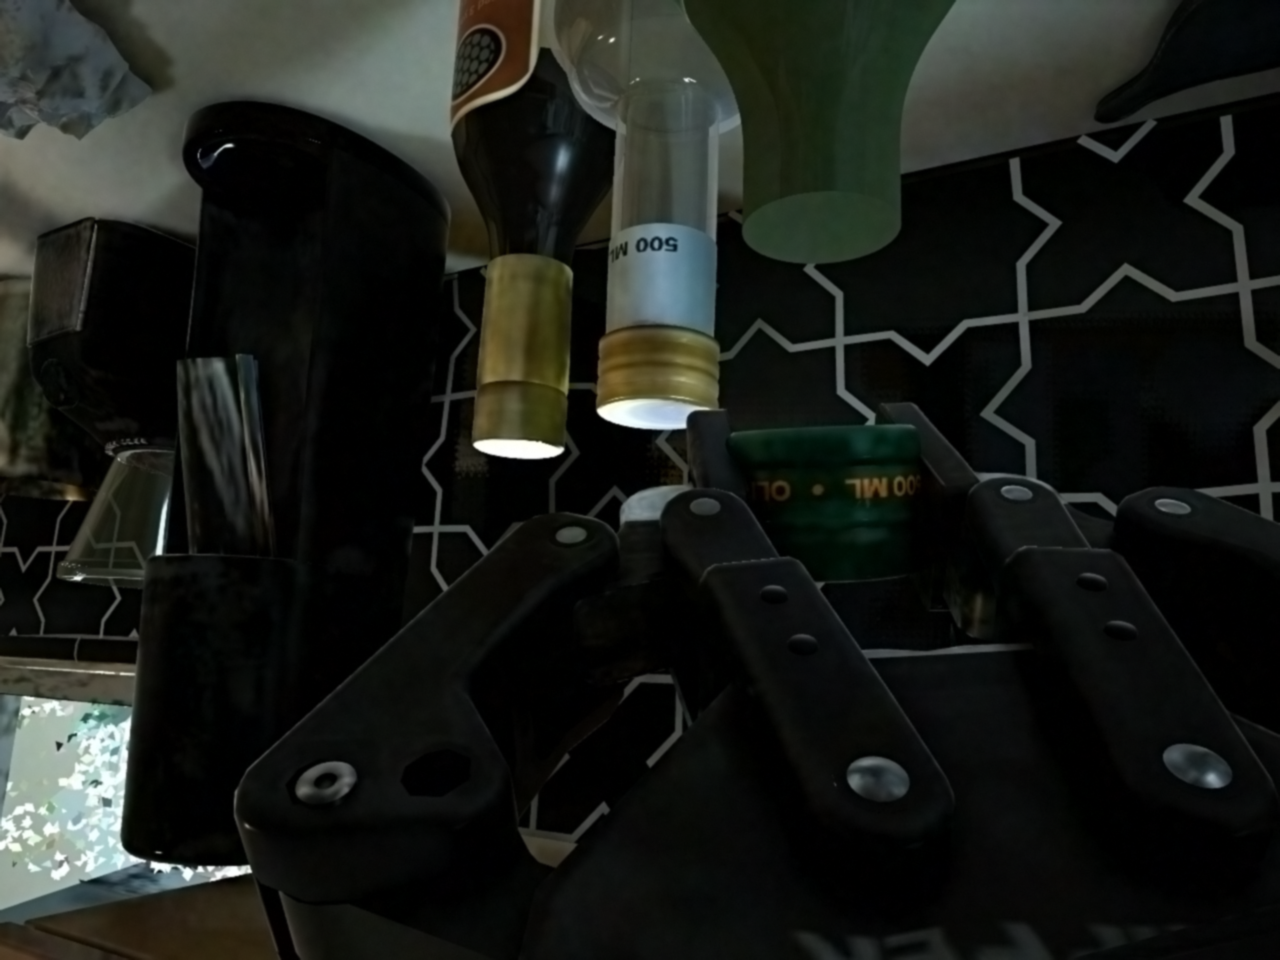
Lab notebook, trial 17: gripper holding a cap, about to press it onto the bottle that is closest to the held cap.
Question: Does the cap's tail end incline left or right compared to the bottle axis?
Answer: Right
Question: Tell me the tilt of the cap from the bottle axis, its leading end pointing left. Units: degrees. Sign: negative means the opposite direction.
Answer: 2
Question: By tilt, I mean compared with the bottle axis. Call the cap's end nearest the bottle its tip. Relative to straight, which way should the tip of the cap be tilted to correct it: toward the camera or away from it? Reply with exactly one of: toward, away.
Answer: away
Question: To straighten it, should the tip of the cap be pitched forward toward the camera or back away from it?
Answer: The tip should be pitched back away from the camera.
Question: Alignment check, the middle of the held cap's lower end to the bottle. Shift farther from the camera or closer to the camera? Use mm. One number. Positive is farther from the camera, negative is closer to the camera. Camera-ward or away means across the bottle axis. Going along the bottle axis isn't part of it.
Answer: -7.7
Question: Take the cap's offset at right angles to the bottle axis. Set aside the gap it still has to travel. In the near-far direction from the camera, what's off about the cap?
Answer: It's too far from the camera.
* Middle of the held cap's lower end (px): [820, 429]
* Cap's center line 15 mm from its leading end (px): [823, 520]
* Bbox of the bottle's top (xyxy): [741, 191, 902, 263]
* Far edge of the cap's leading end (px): [820, 431]
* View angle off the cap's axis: 89 degrees
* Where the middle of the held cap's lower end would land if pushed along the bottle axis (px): [821, 251]
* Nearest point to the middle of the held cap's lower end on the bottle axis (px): [820, 416]
